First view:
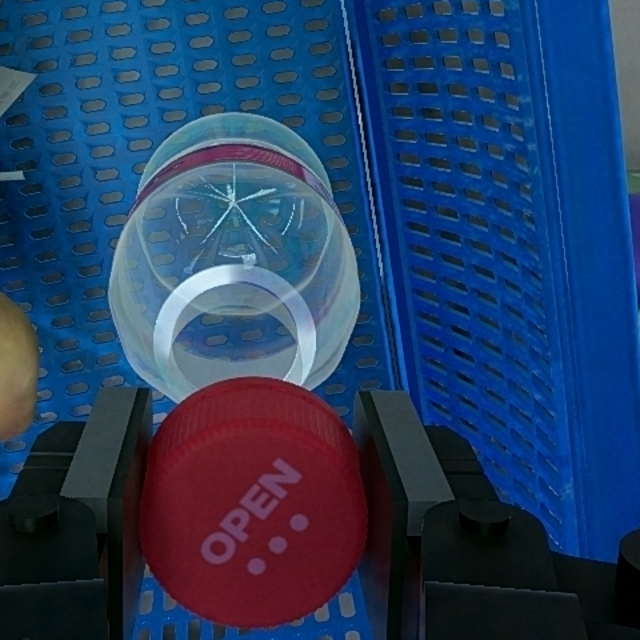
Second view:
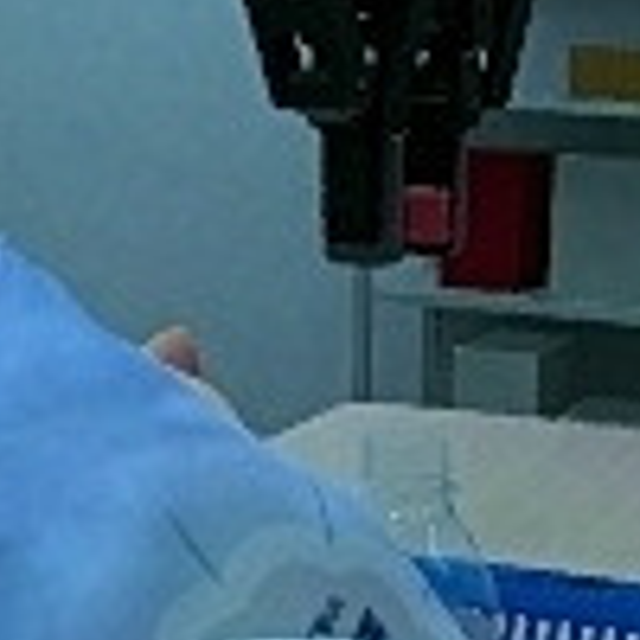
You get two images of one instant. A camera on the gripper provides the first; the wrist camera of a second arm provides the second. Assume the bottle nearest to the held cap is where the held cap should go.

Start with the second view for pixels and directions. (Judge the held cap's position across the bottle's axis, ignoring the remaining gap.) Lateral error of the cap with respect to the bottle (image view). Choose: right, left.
Left
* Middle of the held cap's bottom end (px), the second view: (398, 240)
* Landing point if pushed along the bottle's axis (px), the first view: (247, 318)
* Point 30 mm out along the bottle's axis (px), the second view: (407, 386)
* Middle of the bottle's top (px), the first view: (235, 344)
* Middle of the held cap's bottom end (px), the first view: (252, 478)
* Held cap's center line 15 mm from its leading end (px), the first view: (253, 530)
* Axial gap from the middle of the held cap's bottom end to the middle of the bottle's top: 73.0 mm
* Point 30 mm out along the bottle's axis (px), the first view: (235, 399)

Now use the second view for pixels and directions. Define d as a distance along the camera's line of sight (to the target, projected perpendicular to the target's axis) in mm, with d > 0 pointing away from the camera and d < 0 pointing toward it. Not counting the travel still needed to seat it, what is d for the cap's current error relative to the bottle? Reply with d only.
4.6
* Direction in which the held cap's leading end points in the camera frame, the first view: [-0.03, -0.24, 0.97]
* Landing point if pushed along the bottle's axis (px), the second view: (392, 481)
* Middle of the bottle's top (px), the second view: (405, 484)
